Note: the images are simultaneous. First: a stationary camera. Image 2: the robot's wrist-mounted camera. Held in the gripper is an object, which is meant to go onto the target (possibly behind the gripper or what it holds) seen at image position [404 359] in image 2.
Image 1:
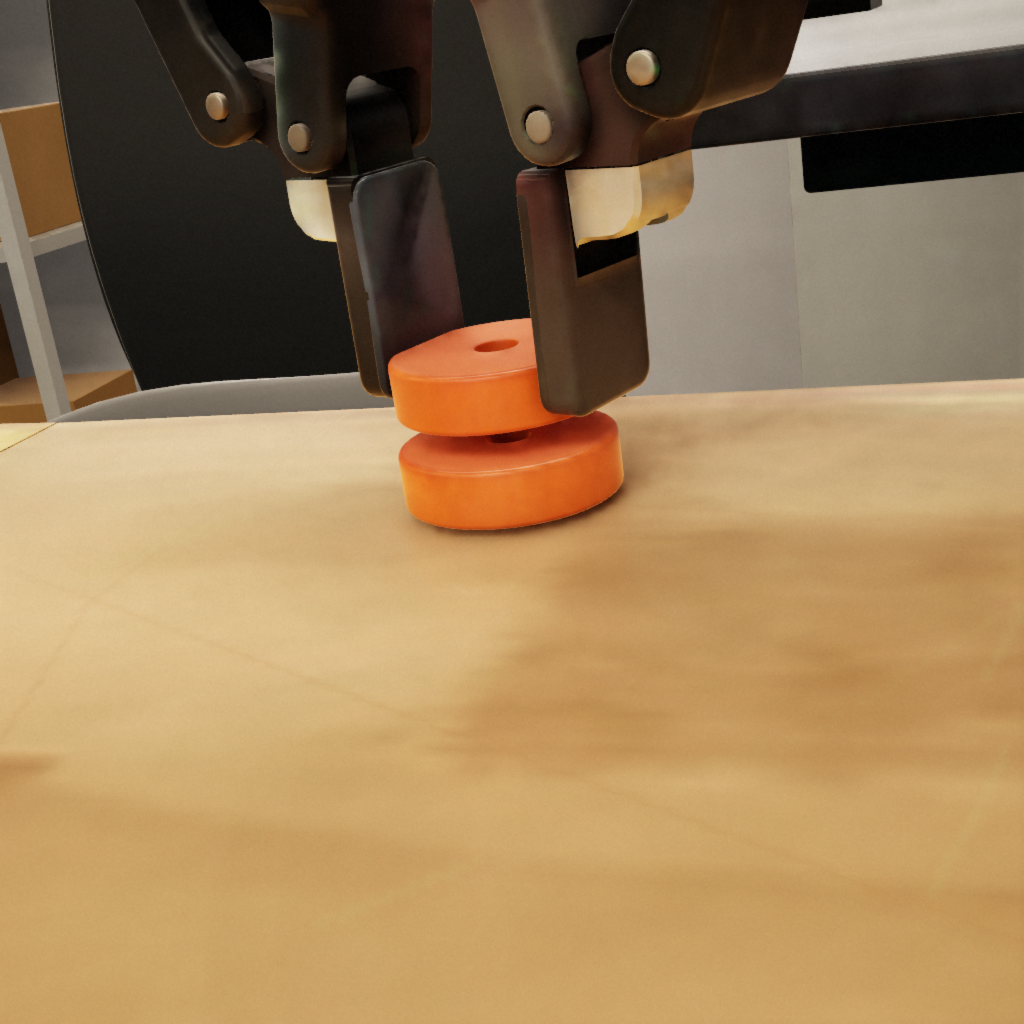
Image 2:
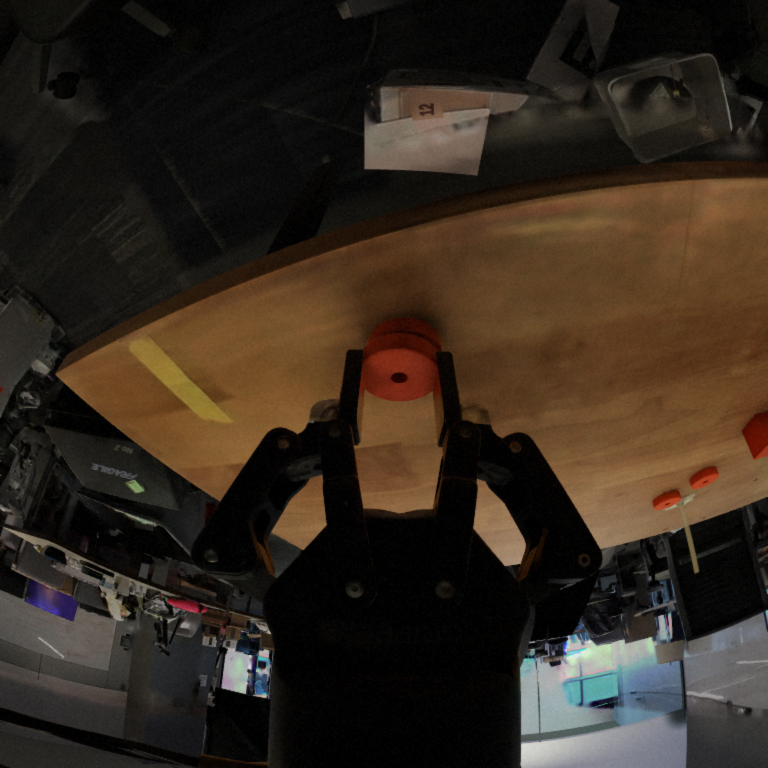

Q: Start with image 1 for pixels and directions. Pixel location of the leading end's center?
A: x=505, y=403
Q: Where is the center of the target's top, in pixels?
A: x=507, y=435
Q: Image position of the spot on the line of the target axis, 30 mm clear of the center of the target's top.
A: x=482, y=256
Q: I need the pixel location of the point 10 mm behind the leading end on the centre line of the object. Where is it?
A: x=497, y=346
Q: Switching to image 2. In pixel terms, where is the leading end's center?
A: x=399, y=360
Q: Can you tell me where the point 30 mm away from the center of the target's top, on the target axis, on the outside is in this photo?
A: x=404, y=410
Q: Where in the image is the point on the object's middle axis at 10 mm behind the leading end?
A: x=399, y=377
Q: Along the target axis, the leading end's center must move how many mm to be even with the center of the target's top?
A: 4.4 mm
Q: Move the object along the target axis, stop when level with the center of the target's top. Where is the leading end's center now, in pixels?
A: x=399, y=353
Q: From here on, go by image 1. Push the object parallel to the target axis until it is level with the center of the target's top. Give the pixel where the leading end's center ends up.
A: x=509, y=428
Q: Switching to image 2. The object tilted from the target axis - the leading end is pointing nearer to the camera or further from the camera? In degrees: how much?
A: nearer, 1 degree
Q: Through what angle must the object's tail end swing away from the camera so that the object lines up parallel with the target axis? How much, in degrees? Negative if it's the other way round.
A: -1
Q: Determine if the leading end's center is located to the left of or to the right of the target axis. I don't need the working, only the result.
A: left
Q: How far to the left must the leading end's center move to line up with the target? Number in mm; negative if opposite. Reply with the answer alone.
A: -2.2
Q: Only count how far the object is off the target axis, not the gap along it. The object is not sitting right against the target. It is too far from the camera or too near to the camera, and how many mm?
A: Too near to the camera, by 3.7 mm.
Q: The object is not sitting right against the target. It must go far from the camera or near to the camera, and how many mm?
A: Far from the camera, by 3.7 mm.
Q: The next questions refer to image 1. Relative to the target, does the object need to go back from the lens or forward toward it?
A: Forward toward the lens, 4.3 mm.
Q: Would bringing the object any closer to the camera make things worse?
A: No
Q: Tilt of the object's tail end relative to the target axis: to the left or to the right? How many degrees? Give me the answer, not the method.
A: left, 1 degree
